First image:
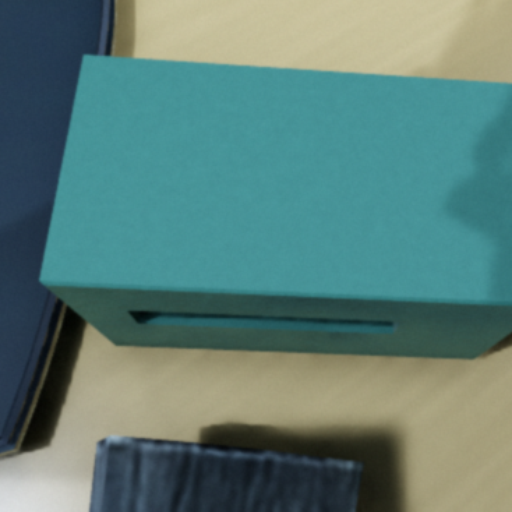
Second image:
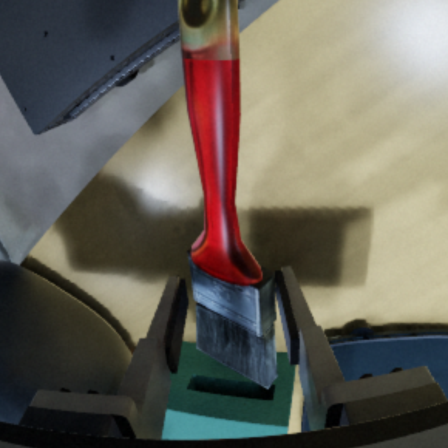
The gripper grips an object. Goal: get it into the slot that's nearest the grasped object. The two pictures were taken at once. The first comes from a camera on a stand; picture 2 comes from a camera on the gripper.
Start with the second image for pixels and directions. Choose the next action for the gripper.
Swing the object's back end 5 deg away from the camera, pivoting on its leading end. Turn it 25 deg counterclockwise, as seen from its back end. Move the object 4 mm left. Then slide it straight in.

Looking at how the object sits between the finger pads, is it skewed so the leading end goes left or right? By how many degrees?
Left, 1 deg
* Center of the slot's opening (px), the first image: [266, 322]
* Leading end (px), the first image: [237, 450]
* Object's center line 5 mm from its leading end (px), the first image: [234, 480]
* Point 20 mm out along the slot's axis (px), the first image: [258, 432]
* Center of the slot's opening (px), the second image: [230, 387]
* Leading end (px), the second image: [235, 362]
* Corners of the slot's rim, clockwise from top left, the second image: [192, 374], [275, 384], [272, 401], [186, 389]
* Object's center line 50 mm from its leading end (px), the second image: [229, 299]
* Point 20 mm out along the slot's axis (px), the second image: [228, 366]
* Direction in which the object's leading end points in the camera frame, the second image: [0.09, 0.84, 0.53]
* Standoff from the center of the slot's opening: 23 mm
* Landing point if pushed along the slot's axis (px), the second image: [237, 387]
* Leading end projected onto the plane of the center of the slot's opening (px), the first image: [248, 322]
